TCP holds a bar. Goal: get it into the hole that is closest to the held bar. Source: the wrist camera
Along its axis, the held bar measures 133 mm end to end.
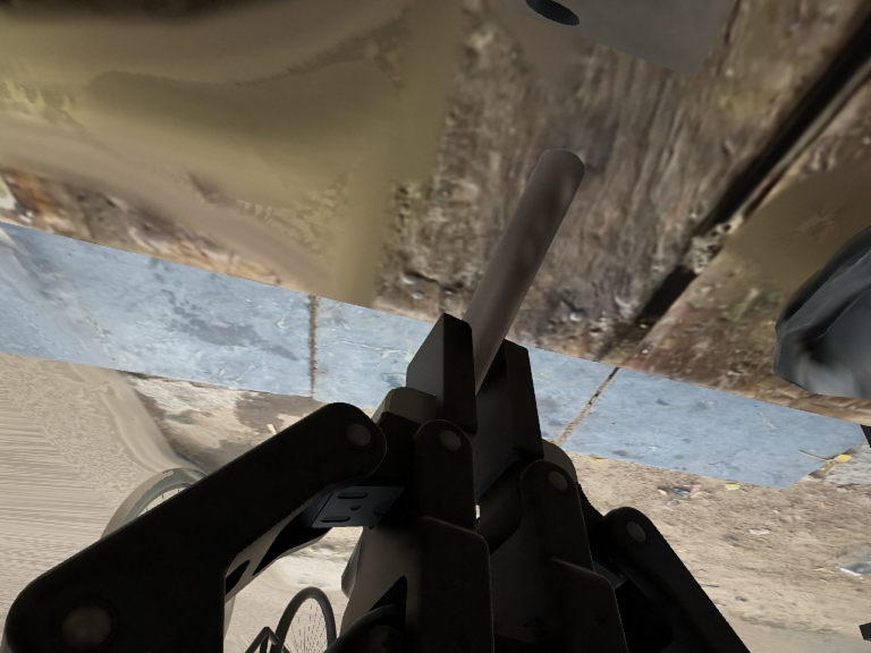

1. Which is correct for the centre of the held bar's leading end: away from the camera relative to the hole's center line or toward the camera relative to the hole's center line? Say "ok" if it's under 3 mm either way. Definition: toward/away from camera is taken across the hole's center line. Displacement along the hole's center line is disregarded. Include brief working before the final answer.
Leading end at (569, 151), hole at (552, 10)
Gap along the axis ≈ 25.5 mm
Pushed straight in, it lands at (616, 49)
Its miss has a component of 10.5 px away from the camera
Scale that way ≈ 1.24 px/mm
Offset = 10.5 / 1.24 = 8.5 mm
Final answer: Away

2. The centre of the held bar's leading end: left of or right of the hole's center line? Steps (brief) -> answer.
Leading end at (569, 151), hole at (552, 10)
Gap along the axis ≈ 25.5 mm
Pushed straight in, it lands at (616, 49)
Its miss has a component of 74.2 px right
Scale that way ≈ 4.3 px/mm
Offset = 74.2 / 4.3 = 17.3 mm
Final answer: Right

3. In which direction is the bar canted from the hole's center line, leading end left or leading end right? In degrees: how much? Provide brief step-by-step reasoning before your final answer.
Leading end at (569, 151)
50 mm back along its center line: (483, 331)
If it were straight, that would be at (487, 328)
The difference has a component of 4.3 px left
At about 3.76 px/mm, that's 4.3 / 3.76 = 1.1 mm
Its rear end leans asin(1.1 / 50) = 1° that way, so its leading end points right
Final answer: 1° right

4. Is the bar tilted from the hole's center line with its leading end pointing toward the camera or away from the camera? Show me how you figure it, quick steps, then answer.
If it were straight, the bar would be seen about 85° from end-on
It's seen about 77° from end-on
Its rear end leans 85 - 77 = 8° toward the camera, so its leading end points away from the camera
Final answer: Away

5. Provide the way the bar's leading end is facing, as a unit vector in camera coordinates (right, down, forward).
[0.42, -0.90, -0.13]

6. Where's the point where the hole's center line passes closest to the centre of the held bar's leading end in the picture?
(505, 120)
